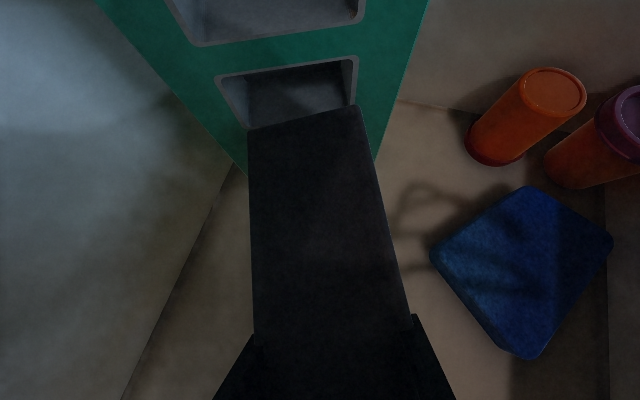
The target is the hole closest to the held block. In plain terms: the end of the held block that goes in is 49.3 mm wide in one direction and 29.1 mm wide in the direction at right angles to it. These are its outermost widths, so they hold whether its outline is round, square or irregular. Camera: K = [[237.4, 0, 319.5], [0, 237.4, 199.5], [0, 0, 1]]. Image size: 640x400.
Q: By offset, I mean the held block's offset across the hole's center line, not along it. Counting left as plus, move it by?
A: 5 mm

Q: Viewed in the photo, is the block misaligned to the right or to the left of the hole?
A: Right

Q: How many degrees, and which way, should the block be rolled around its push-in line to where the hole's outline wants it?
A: 8° clockwise.

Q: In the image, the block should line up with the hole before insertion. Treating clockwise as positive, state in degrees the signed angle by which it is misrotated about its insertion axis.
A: -8°

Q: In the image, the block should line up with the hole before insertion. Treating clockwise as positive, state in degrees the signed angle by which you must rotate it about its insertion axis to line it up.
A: +8°

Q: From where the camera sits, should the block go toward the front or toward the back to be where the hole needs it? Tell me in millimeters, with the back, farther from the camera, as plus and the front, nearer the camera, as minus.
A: -11 mm

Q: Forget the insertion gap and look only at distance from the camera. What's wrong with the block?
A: Too far from the camera.
